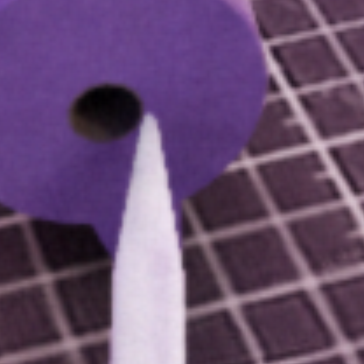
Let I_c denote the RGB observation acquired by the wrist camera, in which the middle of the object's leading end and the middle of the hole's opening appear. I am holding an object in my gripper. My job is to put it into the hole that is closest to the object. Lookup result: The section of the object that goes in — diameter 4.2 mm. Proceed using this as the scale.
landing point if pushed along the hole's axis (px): [148, 111]
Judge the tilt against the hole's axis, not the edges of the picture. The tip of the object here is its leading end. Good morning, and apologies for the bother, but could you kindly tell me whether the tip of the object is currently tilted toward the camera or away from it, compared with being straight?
Toward
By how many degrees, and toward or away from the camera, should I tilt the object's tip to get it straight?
2 degrees, away from the camera.
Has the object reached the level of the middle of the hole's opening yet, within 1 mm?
yes
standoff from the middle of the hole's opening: 0.8 mm
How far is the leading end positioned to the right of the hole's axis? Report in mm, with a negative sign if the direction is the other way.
4.0
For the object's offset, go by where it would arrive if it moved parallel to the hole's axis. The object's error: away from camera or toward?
Away from the camera.
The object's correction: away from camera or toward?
Toward the camera.
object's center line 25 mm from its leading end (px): [147, 337]
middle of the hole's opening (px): [106, 113]
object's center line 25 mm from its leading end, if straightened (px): [193, 326]
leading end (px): [149, 117]
